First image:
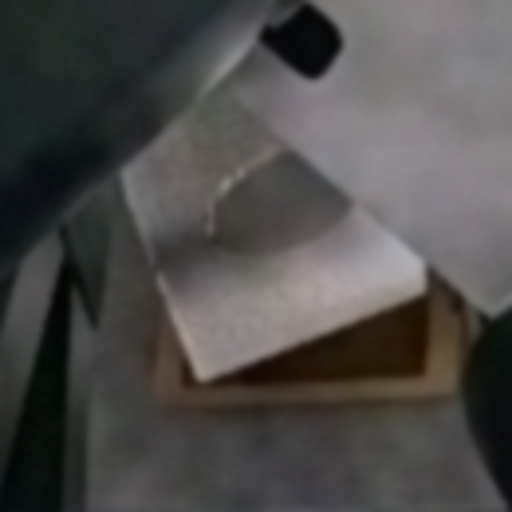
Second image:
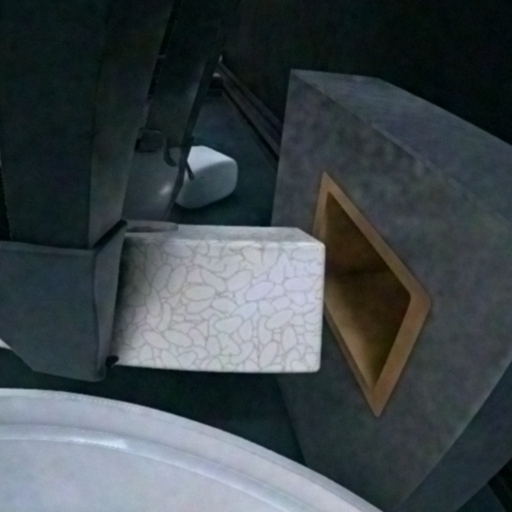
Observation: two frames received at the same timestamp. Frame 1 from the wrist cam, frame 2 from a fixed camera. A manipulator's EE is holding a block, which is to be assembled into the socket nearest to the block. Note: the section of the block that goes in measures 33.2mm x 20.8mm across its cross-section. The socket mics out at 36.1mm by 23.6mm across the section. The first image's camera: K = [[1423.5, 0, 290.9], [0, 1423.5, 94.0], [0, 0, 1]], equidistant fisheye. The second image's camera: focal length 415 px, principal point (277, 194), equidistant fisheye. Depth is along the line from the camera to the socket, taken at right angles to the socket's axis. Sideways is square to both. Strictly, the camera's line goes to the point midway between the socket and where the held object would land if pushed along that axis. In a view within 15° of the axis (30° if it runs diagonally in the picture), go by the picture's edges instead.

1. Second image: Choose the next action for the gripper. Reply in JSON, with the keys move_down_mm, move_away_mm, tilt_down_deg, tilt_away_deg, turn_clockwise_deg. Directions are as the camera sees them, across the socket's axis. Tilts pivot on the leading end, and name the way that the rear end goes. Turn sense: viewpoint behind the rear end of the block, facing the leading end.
{"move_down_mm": 0.2, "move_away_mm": -0.1, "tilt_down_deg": 5, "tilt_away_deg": -11, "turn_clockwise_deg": 27}

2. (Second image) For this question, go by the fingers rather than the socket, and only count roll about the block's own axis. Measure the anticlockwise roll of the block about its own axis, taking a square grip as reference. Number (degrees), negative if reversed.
18
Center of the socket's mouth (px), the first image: (306, 306)
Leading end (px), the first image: (288, 279)
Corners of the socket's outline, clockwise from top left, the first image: (199, 242), (433, 223), (426, 376), (179, 388)
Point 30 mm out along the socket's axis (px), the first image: (230, 202)
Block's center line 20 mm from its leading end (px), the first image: (269, 198)
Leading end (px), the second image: (308, 288)
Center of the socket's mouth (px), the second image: (349, 284)
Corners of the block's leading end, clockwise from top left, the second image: (299, 227), (326, 242), (320, 374), (297, 316)
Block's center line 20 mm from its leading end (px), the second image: (202, 286)
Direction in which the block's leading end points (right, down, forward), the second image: [1.00, 0.03, 0.06]
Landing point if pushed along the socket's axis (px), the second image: (349, 284)
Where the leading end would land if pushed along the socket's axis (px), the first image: (308, 306)
